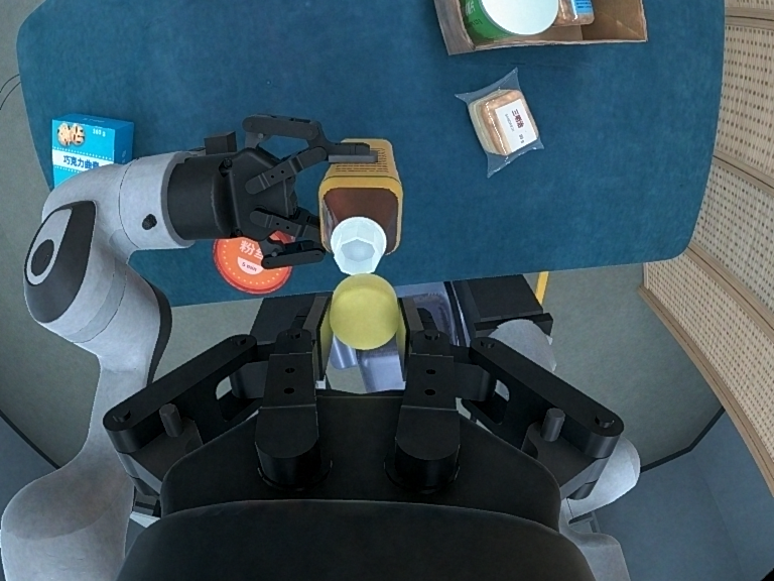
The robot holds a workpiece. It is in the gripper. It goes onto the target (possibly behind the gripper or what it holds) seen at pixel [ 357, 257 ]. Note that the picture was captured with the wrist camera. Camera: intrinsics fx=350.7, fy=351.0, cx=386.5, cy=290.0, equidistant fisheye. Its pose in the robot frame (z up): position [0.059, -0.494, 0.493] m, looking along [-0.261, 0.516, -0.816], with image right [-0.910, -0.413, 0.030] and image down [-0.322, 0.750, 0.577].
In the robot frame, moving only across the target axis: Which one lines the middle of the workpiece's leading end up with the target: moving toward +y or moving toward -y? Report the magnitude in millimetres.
-y, 2.6 mm

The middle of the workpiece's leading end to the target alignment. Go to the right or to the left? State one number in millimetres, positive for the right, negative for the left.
-5.0

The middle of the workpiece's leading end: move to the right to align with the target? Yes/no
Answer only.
No

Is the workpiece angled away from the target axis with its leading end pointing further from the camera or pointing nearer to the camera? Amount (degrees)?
Further, 14.3°

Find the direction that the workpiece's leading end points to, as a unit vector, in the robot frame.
[-0.07, 0.24, -0.97]

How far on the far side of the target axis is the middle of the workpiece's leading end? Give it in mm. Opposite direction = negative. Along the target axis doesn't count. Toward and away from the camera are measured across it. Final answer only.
+4.5

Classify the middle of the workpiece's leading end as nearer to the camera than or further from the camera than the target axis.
Further

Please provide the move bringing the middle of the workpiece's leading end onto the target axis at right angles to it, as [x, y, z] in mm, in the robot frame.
[6.2, -2.6, 0.0]
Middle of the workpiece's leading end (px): [364, 304]
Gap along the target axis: 35.7 mm
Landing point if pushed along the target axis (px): [365, 264]
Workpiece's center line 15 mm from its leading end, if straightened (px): [363, 325]
